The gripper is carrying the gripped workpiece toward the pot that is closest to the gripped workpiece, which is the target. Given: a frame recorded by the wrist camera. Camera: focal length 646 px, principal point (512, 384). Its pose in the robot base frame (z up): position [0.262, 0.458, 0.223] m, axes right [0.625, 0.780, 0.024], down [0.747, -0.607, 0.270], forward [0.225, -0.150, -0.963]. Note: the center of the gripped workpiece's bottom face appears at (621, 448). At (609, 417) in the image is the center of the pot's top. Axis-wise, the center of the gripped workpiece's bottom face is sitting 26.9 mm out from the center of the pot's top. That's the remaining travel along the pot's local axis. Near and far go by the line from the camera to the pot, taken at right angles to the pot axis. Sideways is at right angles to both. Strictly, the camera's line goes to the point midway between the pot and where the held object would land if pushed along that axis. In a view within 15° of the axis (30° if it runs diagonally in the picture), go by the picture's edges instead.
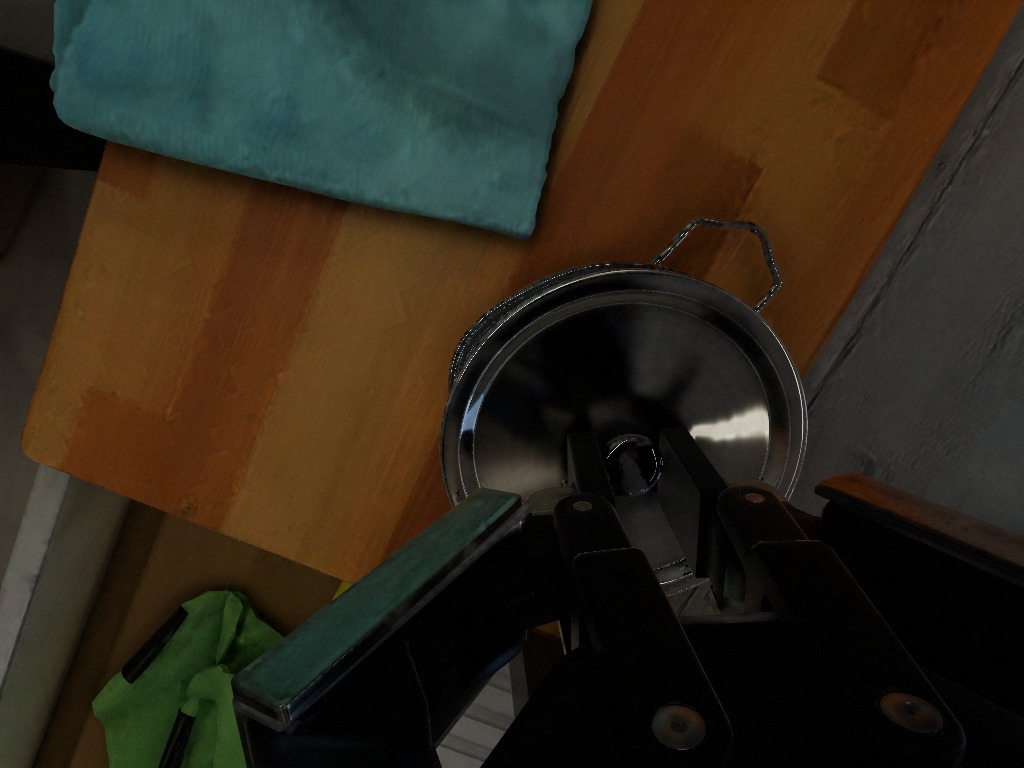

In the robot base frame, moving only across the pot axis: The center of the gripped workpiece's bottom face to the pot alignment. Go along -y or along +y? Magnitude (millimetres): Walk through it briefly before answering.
Move right ≈ 0.9 mm, along [0.18, 0.98, 0.00]
Move to the far side ≈ 0.6 mm, along [0.98, -0.18, 0.00]
y: 0.9 × 0.98 + 0.6 × -0.18 = 0.8 mm
Answer: 0.8 mm +y
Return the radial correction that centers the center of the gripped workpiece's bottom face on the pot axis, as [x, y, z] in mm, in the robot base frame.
[0.8, 0.8, 0.0]
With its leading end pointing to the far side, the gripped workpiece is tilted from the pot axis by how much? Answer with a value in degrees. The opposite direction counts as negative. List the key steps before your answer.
If it were straight, the gripped workpiece would be seen about 24° from end-on
It's seen about 28° from end-on
Its rear end leans 28 - 24 = 4° to the far side, so its leading end points to the near side
Answer: -4
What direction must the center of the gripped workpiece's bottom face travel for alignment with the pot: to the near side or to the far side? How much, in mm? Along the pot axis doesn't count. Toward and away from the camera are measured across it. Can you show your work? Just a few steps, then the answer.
Leading end at (621, 448), pot at (609, 417)
Gap along the axis ≈ 26.9 mm
Pushed straight on, it lands at (605, 416)
Its miss has a component of 1.9 px to the near side
Scale that way ≈ 3.0 px/mm
Offset = 1.9 / 3.0 = 0.6 mm
Answer: 0.6 mm to the far side
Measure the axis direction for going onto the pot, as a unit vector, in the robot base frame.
[0.00, 0.00, -1.00]
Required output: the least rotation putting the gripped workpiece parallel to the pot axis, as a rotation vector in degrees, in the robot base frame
[-2, -3, 0]
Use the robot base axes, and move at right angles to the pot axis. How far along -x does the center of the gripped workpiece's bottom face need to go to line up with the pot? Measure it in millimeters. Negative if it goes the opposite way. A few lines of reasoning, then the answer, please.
Move right ≈ 0.9 mm, along [0.18, 0.98, 0.00]
Move to the far side ≈ 0.6 mm, along [0.98, -0.18, 0.00]
x: 0.9 × 0.18 + 0.6 × 0.98 = 0.8 mm
Answer: -0.8
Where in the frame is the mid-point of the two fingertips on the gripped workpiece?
(624, 460)
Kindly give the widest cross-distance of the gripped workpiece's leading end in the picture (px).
314
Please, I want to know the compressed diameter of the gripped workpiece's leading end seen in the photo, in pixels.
279
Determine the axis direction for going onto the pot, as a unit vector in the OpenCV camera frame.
[-0.02, -0.27, 0.96]
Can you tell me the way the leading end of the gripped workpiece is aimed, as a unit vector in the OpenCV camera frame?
[-0.03, -0.34, 0.94]
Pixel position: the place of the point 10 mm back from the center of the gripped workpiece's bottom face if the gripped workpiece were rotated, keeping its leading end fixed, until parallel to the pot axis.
(629, 462)
